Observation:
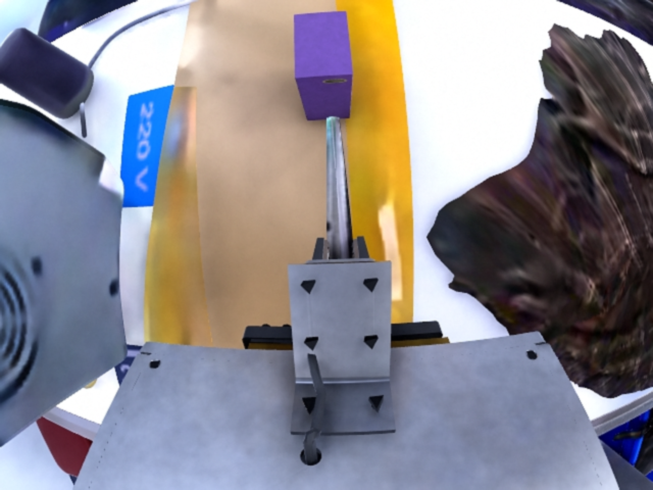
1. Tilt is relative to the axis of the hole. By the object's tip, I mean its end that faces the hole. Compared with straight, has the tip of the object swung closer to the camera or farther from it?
closer

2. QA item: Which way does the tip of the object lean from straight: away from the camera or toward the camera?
The tip leans 5° toward the camera.

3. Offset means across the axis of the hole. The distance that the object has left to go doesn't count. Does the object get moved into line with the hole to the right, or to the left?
right
